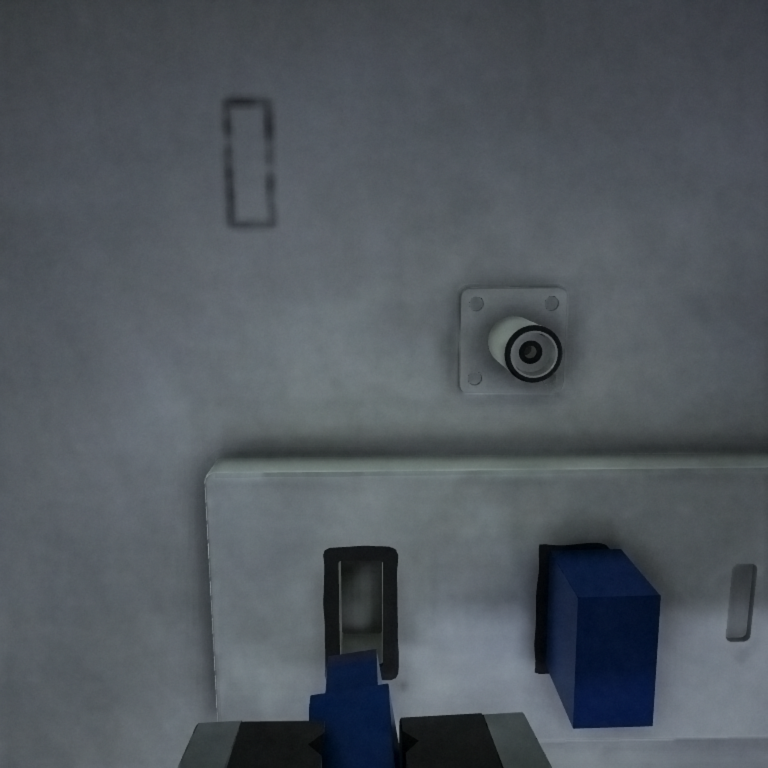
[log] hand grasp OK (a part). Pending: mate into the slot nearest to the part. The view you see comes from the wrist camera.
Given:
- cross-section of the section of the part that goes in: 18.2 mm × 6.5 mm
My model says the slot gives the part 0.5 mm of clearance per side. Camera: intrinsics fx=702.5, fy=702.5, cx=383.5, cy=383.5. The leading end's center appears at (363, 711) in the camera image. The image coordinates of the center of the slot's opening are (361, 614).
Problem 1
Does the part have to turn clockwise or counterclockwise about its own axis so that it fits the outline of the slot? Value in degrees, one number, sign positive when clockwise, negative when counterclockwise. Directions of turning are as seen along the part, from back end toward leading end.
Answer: 9
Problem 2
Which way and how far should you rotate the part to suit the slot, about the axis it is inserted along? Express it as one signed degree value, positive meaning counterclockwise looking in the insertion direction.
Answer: -9°
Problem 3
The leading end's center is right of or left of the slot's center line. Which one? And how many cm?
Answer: 0.05 cm right
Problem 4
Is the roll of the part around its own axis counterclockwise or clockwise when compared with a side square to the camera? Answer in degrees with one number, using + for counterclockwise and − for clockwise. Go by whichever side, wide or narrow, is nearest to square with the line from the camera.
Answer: 9
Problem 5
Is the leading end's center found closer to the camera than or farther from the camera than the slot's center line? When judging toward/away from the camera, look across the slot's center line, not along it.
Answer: farther
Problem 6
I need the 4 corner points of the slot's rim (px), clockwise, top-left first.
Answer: (337, 560), (383, 559), (383, 667), (339, 668)
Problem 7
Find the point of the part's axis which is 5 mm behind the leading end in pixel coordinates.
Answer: (363, 737)
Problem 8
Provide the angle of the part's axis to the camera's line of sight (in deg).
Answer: 37
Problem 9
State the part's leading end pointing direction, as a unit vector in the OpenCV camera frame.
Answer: [-0.03, -0.21, 0.98]
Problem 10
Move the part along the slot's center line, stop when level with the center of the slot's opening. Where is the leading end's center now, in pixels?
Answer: (364, 624)
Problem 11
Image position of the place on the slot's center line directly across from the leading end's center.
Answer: (359, 699)
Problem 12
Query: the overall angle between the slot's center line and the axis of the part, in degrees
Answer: 2
